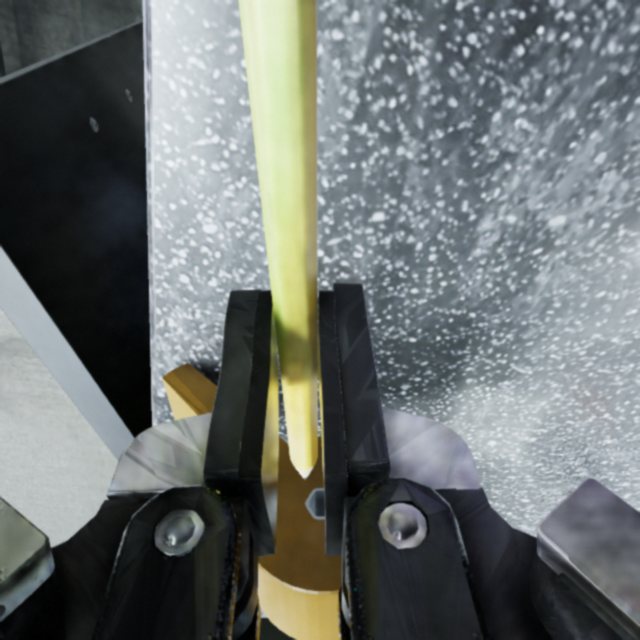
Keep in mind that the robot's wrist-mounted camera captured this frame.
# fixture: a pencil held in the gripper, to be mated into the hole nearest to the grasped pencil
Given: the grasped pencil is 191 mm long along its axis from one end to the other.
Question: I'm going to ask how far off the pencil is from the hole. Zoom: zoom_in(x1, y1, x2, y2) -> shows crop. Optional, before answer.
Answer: zoom_in(240, 400, 400, 560)
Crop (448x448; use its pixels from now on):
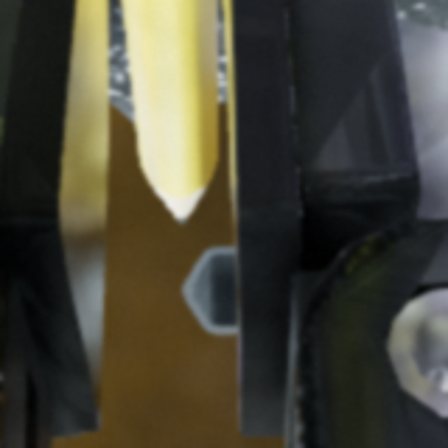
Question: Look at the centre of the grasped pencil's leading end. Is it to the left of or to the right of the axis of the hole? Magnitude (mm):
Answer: Left, 5.2 mm
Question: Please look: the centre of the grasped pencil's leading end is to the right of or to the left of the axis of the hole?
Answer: Left
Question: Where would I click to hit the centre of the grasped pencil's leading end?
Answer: (182, 221)
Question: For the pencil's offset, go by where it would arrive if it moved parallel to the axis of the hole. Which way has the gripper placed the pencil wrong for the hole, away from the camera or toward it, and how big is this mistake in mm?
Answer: Away from the camera, 4.4 mm.
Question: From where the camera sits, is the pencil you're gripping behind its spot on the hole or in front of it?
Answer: Behind
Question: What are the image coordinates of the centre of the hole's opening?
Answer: (234, 289)
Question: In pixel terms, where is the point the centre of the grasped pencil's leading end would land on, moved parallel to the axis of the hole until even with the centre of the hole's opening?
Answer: (184, 254)
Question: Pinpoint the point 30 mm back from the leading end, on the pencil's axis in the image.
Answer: (175, 94)
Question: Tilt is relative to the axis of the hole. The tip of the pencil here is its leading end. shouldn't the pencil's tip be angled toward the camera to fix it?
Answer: yes
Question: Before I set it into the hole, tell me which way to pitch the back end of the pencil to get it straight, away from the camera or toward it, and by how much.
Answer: Away from the camera by 13.5°
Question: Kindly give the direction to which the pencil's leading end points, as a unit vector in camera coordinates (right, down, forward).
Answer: [0.00, 0.63, 0.78]
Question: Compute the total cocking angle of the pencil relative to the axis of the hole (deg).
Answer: 13.5°
